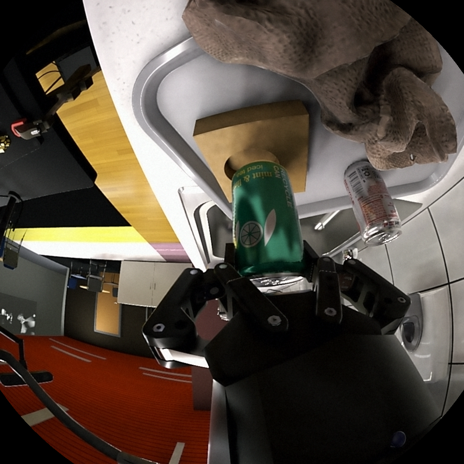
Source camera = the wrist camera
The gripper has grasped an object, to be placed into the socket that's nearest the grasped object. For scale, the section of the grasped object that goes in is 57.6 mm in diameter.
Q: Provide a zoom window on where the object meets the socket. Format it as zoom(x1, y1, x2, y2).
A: zoom(180, 110, 410, 340)
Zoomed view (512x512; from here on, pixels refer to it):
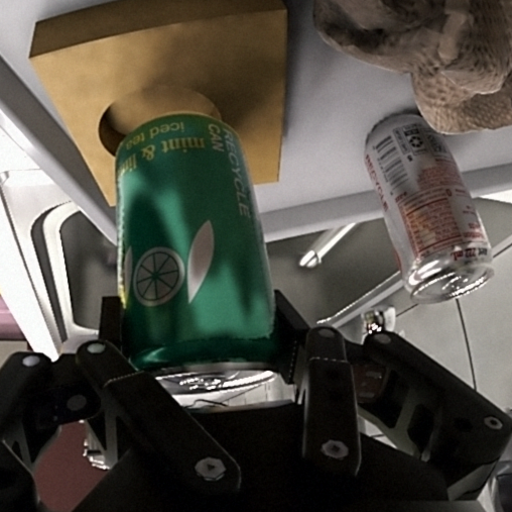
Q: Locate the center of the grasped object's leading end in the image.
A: [178, 145]
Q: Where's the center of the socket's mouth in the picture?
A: [160, 131]
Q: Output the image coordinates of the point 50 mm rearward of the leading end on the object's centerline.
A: [190, 243]
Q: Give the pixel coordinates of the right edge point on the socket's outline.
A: [221, 125]
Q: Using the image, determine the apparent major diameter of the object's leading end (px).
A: 104 px
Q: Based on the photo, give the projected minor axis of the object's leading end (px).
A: 66 px
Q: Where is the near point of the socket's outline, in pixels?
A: [153, 85]
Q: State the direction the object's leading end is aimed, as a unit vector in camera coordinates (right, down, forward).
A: [-0.03, -0.92, 0.40]
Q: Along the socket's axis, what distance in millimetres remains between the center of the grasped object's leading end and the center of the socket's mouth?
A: 14.2 mm
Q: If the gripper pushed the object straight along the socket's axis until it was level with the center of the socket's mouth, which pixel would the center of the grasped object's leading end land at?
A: [175, 122]
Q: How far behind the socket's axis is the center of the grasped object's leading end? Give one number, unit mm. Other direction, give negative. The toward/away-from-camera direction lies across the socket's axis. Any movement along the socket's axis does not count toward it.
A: -4.9
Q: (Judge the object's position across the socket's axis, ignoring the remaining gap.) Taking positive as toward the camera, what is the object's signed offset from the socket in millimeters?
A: +4.9 mm
